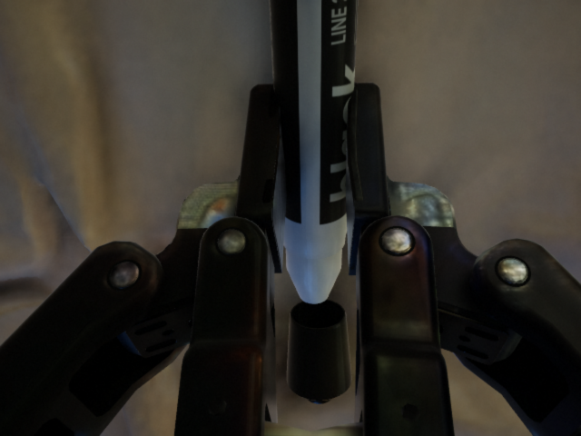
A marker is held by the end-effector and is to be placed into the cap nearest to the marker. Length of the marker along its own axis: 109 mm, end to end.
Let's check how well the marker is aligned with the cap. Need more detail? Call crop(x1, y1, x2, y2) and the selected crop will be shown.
crop(190, 110, 440, 360)
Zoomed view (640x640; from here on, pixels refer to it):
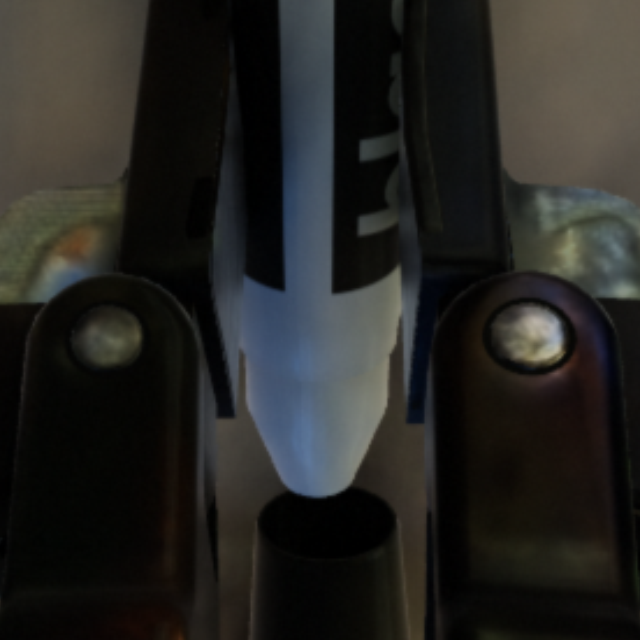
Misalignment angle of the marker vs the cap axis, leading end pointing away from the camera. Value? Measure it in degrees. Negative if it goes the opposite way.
10
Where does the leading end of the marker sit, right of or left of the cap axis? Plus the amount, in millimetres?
1.0 mm left
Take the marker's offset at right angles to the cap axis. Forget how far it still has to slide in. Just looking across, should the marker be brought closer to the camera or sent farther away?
farther away
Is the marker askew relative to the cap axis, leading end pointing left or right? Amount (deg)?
1° left
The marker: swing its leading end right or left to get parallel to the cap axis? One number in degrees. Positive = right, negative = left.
1
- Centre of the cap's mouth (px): (327, 521)
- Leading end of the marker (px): (316, 471)
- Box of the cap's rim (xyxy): [260, 485, 393, 559]
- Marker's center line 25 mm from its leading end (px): (316, 275)
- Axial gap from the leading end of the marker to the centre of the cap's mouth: 8.0 mm
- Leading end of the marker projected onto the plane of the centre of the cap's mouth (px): (318, 535)
